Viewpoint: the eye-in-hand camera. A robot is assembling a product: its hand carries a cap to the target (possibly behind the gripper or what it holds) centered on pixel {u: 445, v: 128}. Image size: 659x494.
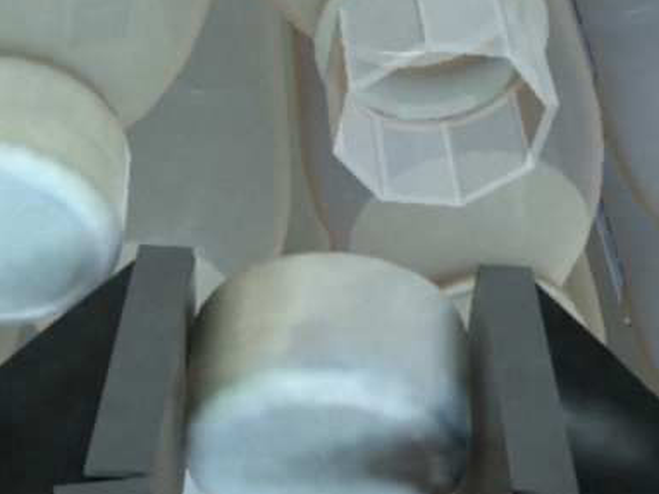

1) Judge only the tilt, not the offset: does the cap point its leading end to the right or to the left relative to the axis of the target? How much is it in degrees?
Right, 6 degrees
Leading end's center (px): [329, 341]
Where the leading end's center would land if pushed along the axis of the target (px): [320, 232]

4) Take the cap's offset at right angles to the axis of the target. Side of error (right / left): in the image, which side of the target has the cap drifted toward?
Left

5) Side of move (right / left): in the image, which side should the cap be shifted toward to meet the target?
Right
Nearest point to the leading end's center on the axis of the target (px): [466, 238]
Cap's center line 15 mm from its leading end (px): [326, 448]

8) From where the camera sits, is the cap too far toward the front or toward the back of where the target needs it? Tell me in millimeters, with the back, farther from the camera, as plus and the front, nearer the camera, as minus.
+15 mm

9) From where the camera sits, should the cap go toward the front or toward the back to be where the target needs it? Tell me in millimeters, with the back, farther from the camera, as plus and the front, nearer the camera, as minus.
-15 mm
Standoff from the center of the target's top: 18 mm
